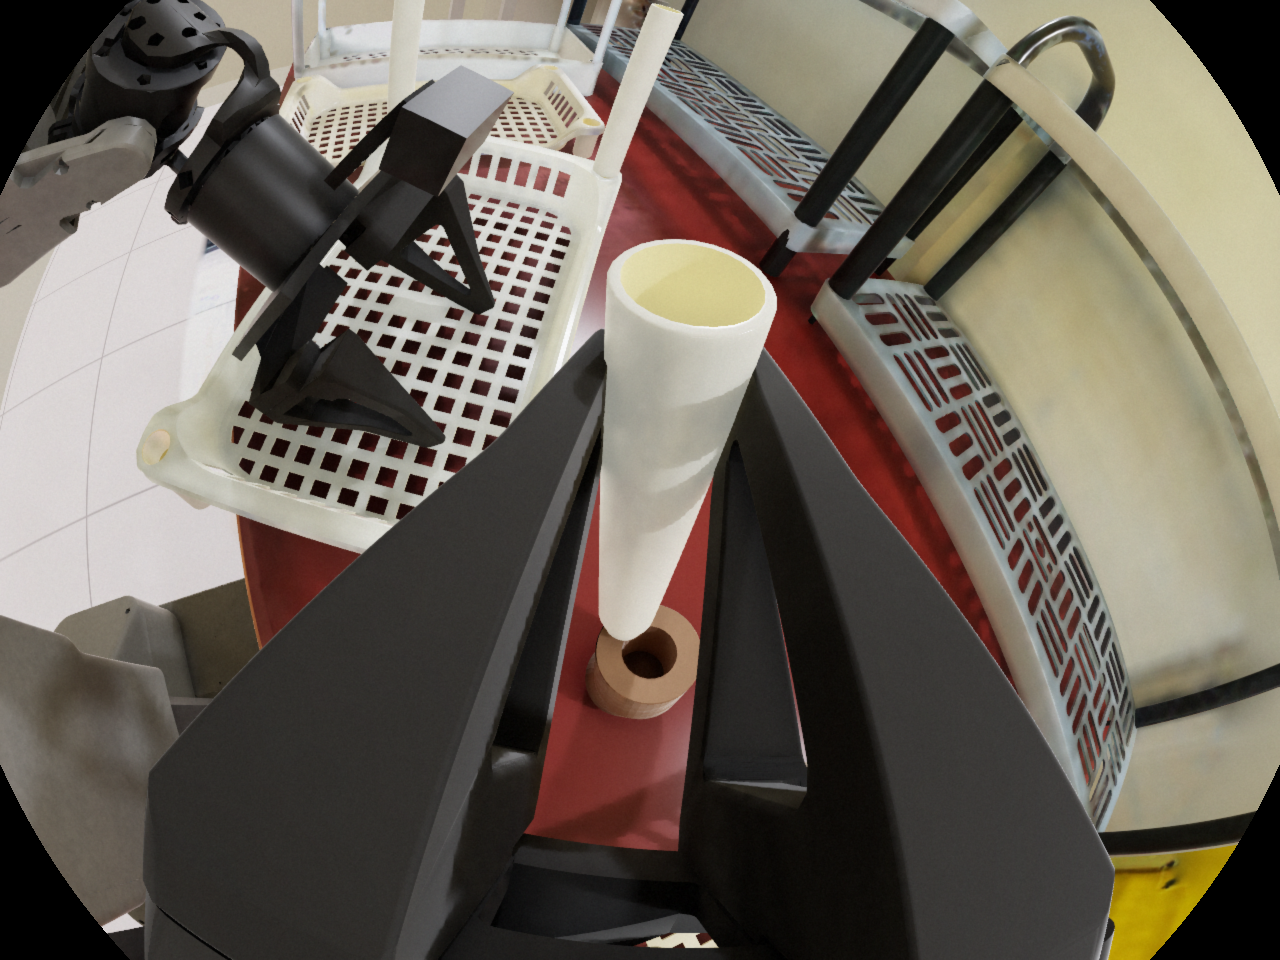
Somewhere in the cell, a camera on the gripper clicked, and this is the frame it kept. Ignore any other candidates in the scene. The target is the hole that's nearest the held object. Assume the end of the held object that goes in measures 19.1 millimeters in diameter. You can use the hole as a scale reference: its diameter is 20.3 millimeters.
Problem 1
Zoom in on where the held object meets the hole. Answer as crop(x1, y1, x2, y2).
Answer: crop(520, 520, 710, 710)
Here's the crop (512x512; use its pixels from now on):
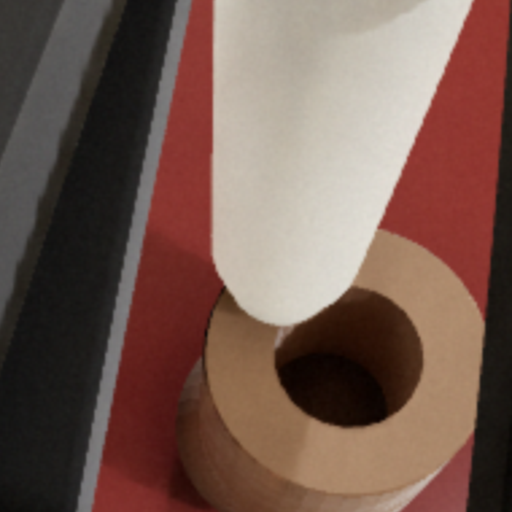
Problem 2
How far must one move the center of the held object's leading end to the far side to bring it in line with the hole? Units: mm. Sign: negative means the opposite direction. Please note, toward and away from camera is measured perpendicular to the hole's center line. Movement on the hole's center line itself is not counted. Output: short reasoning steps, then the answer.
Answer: Leading end at [281, 273], hole at [349, 355]
Gap along the axis ≈ 2.1 mm
Pushed straight in, it lands at [280, 278]
Its miss has a component of 54.0 px to the far side
Scale that way ≈ 6.82 px/mm
Offset = 54.0 / 6.82 = 7.9 mm
So: -7.9
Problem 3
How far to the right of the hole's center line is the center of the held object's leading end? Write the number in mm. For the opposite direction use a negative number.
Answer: -12.2
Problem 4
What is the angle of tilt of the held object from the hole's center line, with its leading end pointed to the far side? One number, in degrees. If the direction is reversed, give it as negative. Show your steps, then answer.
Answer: If it were straight, the held object would be seen about 20° from end-on
It's seen about 15° from end-on
Its back end leans 20 - 15 = 5° to the near side, so its leading end points to the far side
So: 5
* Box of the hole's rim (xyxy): [273, 286, 423, 427]
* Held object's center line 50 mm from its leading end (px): [307, 146]
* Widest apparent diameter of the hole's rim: 151 px
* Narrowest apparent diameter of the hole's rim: 141 px
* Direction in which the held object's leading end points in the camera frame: [-0.08, 0.53, 0.85]
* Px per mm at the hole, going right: 7.4
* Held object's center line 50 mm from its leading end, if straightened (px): [316, 108]
